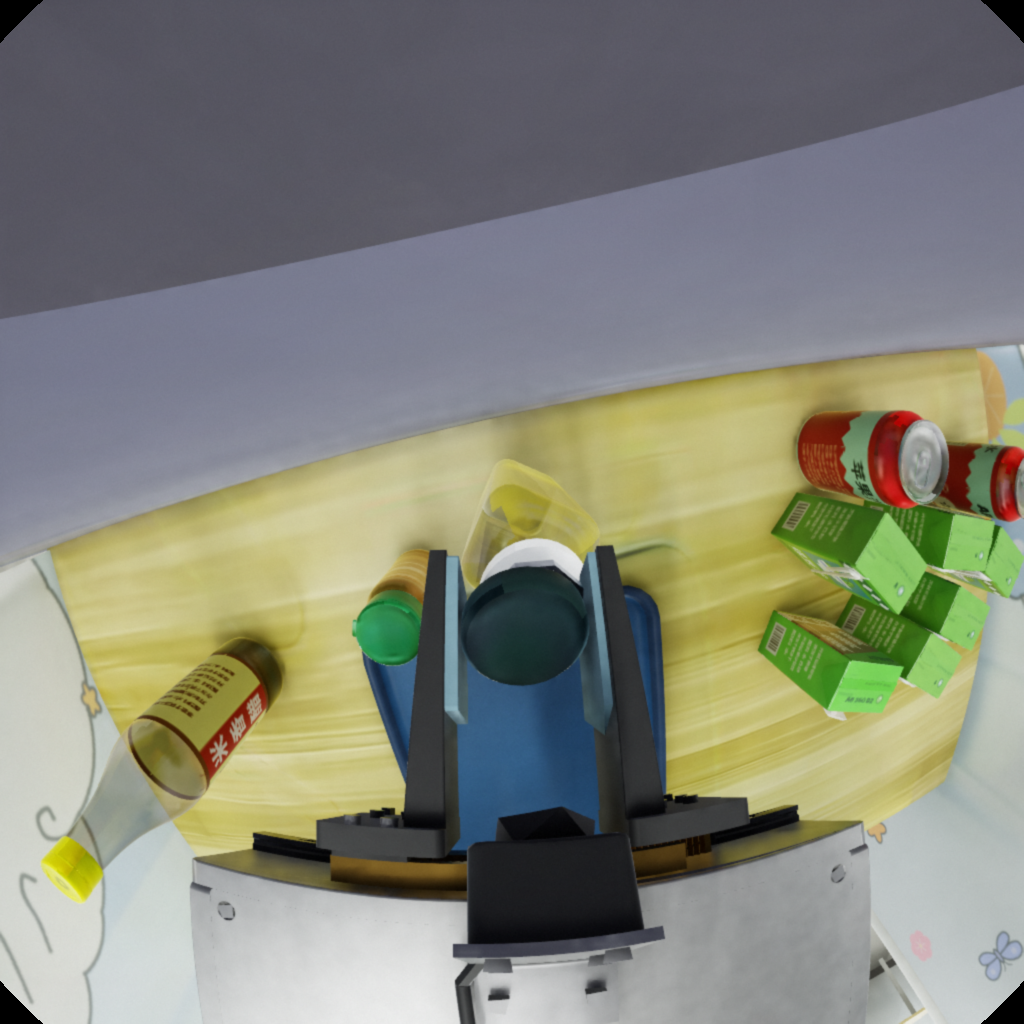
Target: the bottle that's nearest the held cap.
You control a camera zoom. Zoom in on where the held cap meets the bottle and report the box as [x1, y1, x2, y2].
[410, 480, 650, 720]
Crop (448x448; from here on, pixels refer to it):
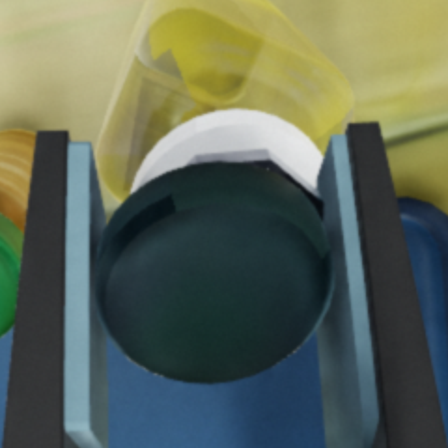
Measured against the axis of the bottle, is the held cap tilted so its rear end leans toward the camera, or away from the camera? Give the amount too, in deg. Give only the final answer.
away, 9°
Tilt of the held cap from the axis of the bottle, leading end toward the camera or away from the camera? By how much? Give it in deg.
toward, 9°
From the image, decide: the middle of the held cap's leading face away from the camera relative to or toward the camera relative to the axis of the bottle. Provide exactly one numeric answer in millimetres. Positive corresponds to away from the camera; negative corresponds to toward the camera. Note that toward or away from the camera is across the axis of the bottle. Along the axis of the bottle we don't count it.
0
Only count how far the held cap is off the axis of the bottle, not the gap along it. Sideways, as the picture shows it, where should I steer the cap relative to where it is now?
Further right
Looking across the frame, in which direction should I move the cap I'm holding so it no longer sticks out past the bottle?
To the right.
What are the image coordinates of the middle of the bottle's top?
(239, 246)
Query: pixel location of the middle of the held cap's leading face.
(212, 263)
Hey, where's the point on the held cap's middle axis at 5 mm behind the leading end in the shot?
(214, 283)
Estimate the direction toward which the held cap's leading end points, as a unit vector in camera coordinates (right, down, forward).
[-0.04, -0.32, 0.95]
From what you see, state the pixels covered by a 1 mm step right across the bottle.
7.0
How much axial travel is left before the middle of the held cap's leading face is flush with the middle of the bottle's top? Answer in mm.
4 mm
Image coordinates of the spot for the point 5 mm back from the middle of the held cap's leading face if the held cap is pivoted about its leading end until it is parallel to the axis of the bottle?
(213, 278)
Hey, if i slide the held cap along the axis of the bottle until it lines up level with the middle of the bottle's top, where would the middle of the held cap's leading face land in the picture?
(210, 252)
